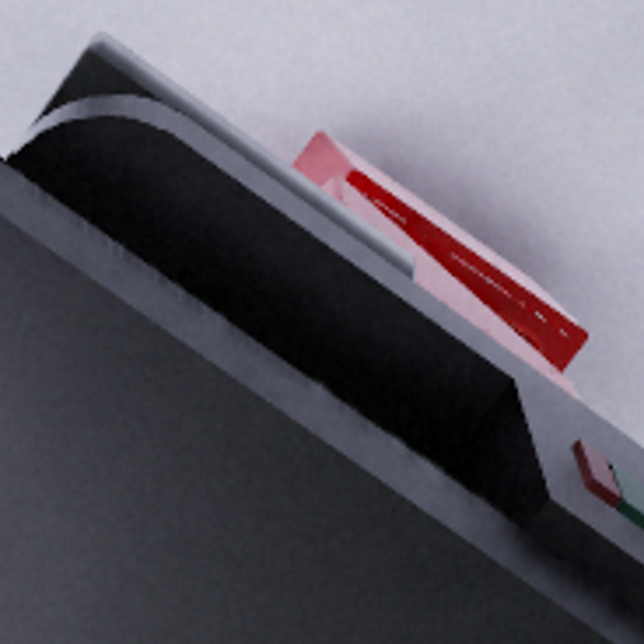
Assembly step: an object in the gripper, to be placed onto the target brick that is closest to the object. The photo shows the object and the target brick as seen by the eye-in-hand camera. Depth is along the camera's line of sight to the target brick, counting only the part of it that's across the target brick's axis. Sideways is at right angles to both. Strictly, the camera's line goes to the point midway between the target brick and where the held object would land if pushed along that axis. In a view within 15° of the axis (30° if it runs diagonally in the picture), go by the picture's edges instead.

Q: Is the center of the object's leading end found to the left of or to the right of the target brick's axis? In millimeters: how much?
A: Left, 4.2 mm

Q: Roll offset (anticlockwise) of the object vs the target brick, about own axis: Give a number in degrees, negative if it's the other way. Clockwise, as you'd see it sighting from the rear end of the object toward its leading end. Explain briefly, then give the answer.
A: Across its leading end, its midline runs from (236, 506) to (458, 281)
Matched to the target brick, that would run from (248, 515) to (446, 271)
So it's rolled about 6° clockwise
Final answer: -6

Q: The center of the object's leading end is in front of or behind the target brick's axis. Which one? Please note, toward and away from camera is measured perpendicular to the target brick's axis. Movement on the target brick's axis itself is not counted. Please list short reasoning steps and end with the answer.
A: Leading end at (344, 396), target brick at (386, 382)
Gap along the axis ≈ 8.4 mm
Pushed straight on, it lands at (328, 368)
Its miss has a component of 42.7 px toward the viewer
Scale that way ≈ 9.3 px/mm
Offset = 42.7 / 9.3 = 4.6 mm
Final answer: In front

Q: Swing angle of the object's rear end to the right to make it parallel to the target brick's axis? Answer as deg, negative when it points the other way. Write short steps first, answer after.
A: Leading end at (344, 396)
10 mm back along its center line: (347, 435)
If it were straight, that would be at (366, 433)
The difference has a component of 17.1 px to the left
At about 11.1 px/mm, that's 17.1 / 11.1 = 1.5 mm
Its rear end leans asin(1.5 / 10) = 9° that way, so its leading end points to the right
Final answer: +9
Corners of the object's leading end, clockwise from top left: (336, 171), (577, 386), (352, 603), (115, 405)
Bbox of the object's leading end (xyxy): [115, 171, 577, 603]
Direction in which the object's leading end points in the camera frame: [0.03, -0.34, 0.94]
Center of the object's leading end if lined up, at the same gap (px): (405, 411)
